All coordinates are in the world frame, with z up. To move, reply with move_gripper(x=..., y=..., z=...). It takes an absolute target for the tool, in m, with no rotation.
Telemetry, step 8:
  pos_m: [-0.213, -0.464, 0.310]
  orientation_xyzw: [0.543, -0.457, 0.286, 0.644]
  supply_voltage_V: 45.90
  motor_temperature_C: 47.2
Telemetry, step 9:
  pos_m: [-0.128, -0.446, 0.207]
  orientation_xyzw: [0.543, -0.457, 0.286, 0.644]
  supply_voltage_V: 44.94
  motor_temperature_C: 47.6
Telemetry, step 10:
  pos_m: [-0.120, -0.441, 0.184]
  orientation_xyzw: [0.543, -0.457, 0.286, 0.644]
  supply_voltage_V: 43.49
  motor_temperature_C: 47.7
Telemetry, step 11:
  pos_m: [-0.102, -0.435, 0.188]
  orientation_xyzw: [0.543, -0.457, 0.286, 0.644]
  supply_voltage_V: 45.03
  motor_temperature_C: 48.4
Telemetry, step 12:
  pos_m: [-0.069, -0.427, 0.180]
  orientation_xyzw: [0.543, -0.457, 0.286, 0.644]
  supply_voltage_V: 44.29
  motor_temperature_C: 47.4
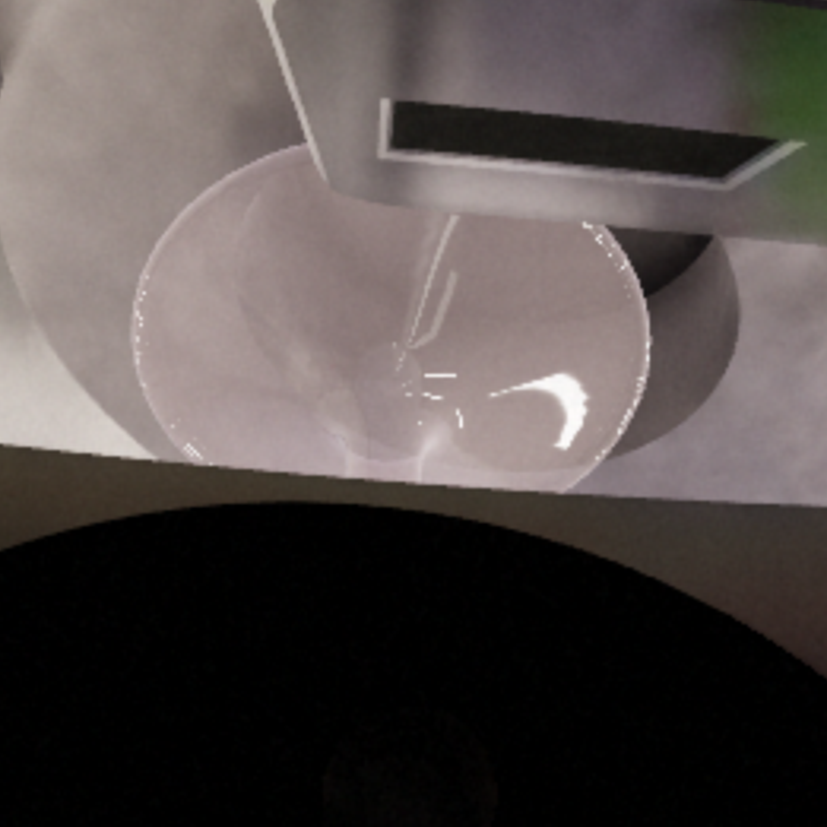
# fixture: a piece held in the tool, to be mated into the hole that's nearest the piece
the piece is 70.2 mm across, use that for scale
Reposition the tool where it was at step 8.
move_gripper(x=-0.213, y=-0.464, z=0.310)

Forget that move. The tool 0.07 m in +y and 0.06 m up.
move_gripper(x=-0.069, y=-0.357, z=0.240)
